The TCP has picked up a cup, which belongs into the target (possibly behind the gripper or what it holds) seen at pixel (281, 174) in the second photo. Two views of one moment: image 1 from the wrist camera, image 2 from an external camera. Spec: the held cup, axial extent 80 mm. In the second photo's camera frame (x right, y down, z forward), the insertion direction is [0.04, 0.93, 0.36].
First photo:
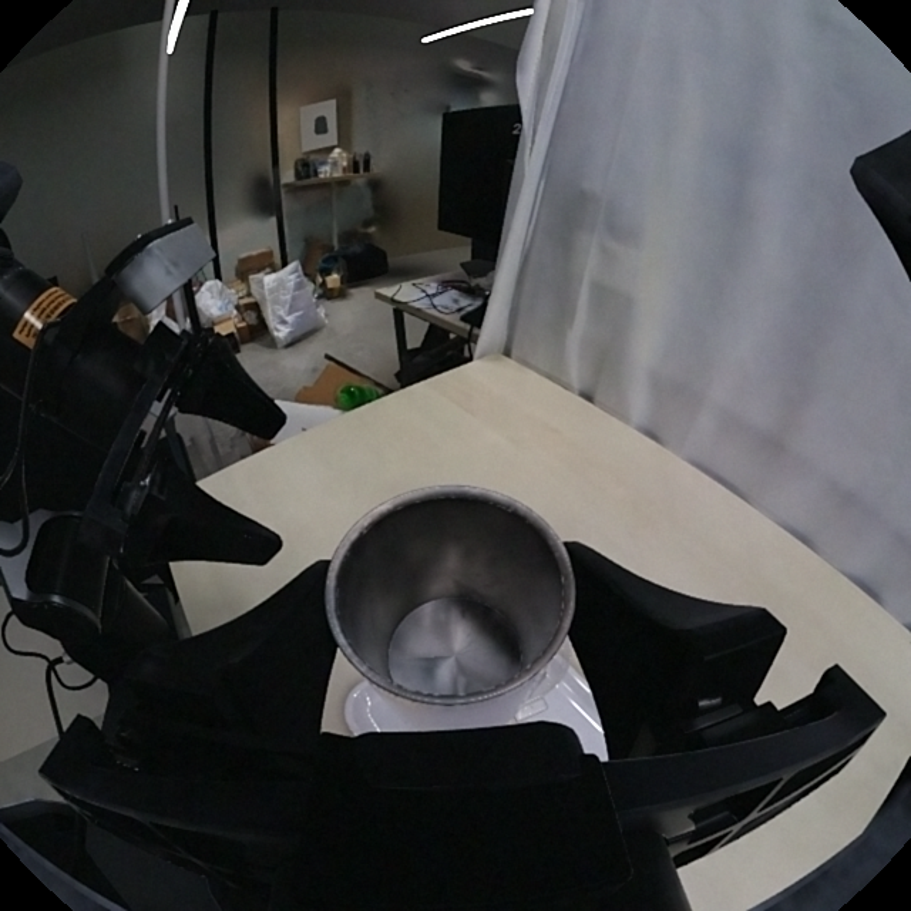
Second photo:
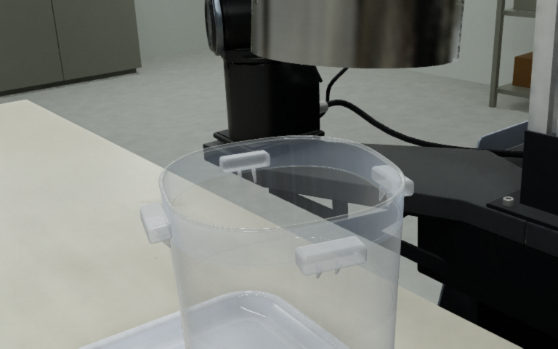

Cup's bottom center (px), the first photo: (455, 664)
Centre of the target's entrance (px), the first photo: (499, 639)
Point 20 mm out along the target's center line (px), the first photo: (504, 624)
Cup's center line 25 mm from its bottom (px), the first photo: (454, 646)
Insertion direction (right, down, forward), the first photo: [-0.03, 0.75, 0.66]
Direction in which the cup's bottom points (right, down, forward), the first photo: [0.02, 0.72, 0.69]
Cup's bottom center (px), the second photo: (353, 51)
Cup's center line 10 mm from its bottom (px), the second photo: (354, 21)
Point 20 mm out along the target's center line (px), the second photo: (279, 114)
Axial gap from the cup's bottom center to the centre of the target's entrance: 33.7 mm
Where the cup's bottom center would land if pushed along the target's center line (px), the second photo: (352, 146)
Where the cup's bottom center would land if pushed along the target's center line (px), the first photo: (453, 685)
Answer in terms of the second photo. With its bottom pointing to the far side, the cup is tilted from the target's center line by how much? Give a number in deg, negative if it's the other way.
-2.7
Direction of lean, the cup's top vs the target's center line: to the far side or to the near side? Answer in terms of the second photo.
Far side
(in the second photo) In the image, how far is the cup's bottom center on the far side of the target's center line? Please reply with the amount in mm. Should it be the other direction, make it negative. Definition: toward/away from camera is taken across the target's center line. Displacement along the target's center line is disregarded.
+27.3
